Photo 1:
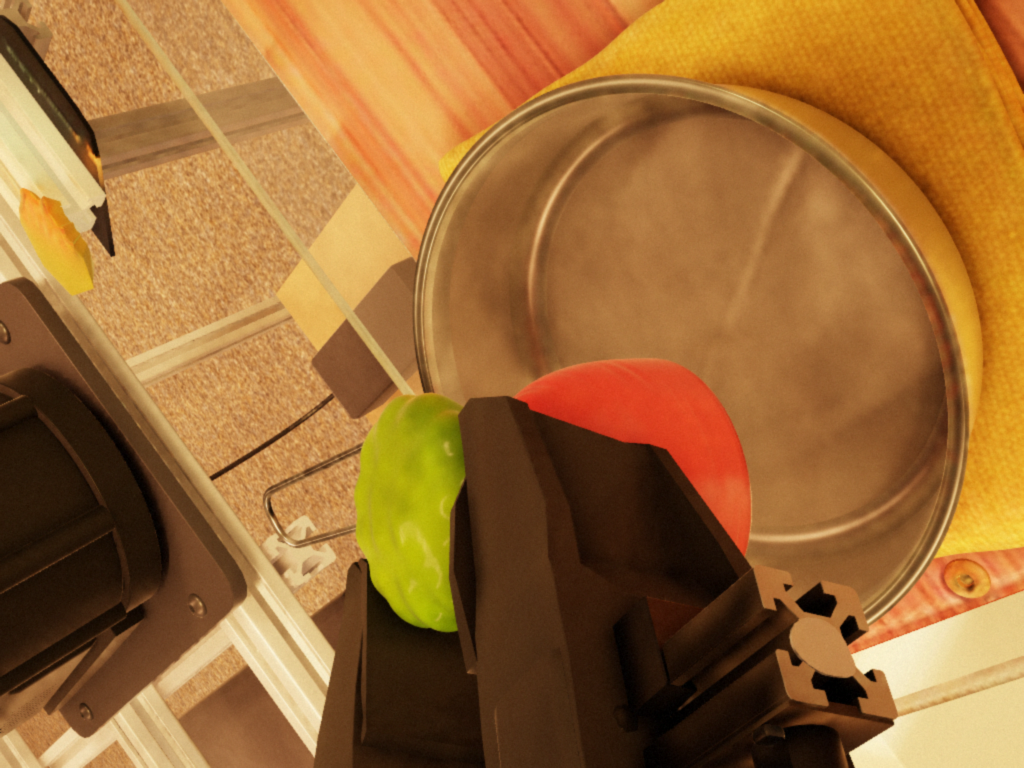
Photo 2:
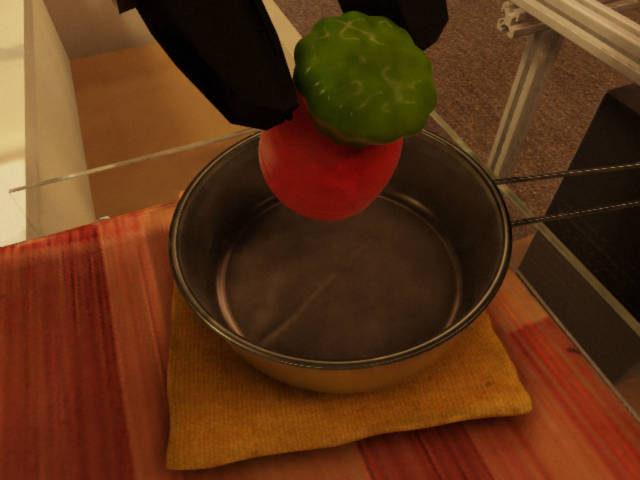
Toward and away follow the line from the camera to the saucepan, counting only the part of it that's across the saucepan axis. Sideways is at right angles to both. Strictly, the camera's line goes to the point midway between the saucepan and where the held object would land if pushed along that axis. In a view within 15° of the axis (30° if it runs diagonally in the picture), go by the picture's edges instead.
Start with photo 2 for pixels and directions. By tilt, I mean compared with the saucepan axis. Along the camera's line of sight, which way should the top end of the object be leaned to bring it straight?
Away from the camera

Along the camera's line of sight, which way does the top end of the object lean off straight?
Toward the camera

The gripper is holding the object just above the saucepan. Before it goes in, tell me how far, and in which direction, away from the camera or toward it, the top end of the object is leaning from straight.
22 degrees, toward the camera

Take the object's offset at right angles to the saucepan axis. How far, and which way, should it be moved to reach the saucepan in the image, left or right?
4.9 mm right

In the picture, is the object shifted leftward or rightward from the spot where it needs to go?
It's shifted leftward.

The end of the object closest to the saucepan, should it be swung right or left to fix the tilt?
It should be swung right.

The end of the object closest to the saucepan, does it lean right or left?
It leans left.

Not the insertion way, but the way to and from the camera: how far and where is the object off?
10.0 mm too far from the camera
